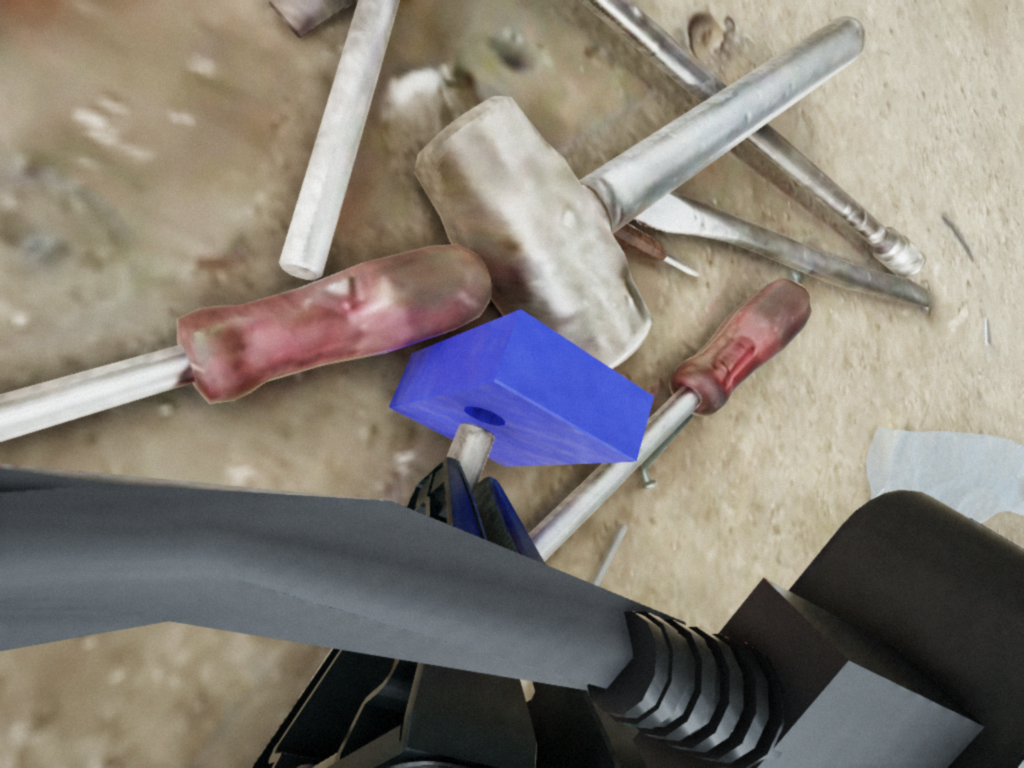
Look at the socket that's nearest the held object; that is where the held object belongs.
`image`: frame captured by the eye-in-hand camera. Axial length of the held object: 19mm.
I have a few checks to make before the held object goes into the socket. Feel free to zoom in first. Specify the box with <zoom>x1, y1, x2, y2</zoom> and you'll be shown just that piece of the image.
<zoom>440, 360, 570, 490</zoom>
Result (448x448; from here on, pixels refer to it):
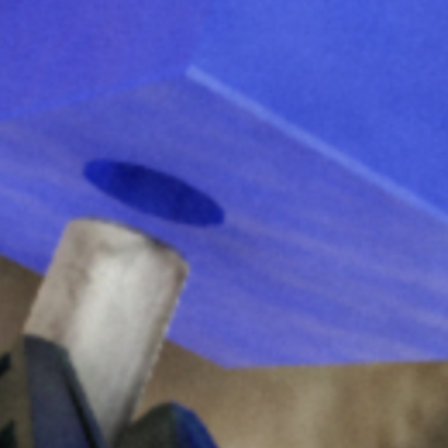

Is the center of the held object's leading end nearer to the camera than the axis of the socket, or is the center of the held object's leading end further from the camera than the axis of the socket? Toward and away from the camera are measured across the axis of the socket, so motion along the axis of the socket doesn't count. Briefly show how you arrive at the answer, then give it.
Leading end at (131, 238), socket at (153, 193)
Gap along the axis ≈ 5.3 mm
Pushed straight in, it lands at (155, 174)
Its miss has a component of 18.6 px nearer to the camera
Scale that way ≈ 3.81 px/mm
Offset = 18.6 / 3.81 = 4.9 mm
Answer: Nearer
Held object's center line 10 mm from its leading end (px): (82, 363)
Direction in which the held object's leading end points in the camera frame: [0.34, -0.89, 0.29]
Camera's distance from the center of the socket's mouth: 16.9 cm
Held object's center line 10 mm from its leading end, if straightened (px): (85, 363)
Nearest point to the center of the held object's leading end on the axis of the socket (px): (130, 256)
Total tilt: 3°
